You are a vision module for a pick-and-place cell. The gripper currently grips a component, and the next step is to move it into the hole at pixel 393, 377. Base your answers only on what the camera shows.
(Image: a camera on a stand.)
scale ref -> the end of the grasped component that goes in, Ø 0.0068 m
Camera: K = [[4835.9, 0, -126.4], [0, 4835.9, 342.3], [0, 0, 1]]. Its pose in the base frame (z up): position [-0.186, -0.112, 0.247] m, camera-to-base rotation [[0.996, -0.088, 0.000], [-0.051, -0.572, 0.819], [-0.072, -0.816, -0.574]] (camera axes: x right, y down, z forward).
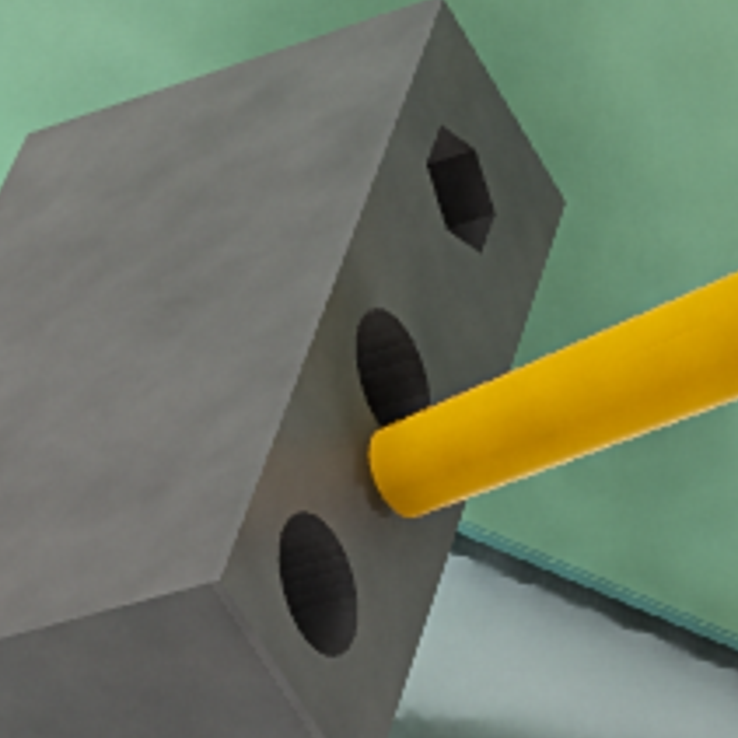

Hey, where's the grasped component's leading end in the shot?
(397, 473)
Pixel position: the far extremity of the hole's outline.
(424, 368)
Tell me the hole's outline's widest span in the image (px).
143 px
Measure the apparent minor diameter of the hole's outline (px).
66 px
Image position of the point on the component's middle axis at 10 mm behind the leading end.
(522, 423)
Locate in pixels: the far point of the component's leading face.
(420, 466)
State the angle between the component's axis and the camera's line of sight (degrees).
60°
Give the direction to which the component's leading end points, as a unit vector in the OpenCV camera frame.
[-0.74, 0.34, 0.58]
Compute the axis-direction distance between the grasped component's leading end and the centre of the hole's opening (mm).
1.4 mm
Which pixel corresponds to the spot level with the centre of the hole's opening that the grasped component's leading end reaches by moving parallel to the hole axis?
(379, 478)
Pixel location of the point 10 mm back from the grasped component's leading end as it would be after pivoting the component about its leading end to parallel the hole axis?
(530, 436)
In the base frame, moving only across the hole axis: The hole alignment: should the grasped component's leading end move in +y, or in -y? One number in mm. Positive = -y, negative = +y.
-8.0
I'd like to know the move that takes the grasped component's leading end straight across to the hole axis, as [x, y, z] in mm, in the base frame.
[2.0, 8.0, 2.3]
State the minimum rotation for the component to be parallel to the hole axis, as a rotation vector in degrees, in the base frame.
[3, 6, 0]
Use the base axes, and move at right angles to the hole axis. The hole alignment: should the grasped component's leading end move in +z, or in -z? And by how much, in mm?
+z, 2.3 mm
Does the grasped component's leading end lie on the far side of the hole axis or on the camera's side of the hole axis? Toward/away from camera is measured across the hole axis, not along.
Camera's side
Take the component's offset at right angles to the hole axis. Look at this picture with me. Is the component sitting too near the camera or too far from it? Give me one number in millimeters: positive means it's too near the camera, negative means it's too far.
+5.9 mm
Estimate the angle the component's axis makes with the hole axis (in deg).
6°
